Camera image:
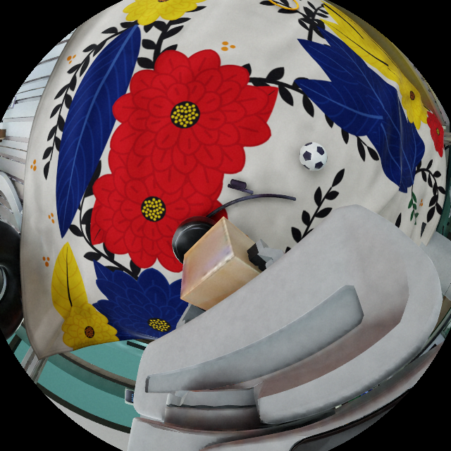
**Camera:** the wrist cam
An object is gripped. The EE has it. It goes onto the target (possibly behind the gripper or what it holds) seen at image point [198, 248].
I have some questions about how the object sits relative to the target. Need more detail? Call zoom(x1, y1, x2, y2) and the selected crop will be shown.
zoom(150, 190, 310, 350)
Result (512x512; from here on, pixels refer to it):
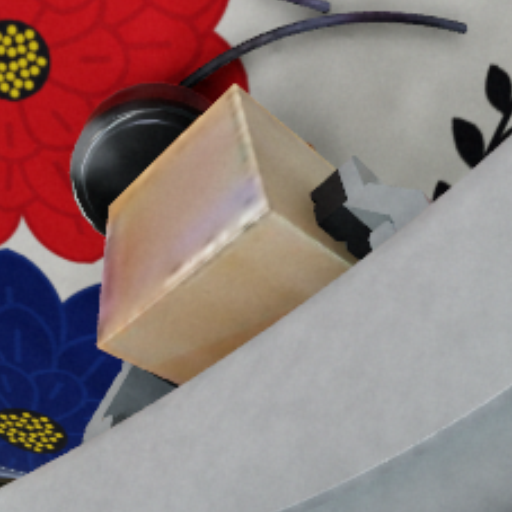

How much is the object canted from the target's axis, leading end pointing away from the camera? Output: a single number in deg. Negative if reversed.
-8

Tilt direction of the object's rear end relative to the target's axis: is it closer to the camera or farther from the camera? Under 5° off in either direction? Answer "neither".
Farther

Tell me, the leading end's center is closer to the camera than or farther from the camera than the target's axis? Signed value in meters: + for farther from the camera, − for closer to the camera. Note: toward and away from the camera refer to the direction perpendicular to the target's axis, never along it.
-0.0014

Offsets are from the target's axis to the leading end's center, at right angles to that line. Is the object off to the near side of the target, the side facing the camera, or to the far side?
near

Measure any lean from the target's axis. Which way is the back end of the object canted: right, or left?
It's canted right.

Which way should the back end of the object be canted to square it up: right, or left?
It should be canted left.
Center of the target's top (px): (153, 186)
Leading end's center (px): (235, 197)
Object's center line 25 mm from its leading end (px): (245, 249)
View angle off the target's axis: 29°
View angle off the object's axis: 38°
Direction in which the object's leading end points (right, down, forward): [-0.13, -0.48, 0.87]
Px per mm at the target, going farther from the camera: 2.5
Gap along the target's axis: 0.0117 m
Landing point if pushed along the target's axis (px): (232, 180)
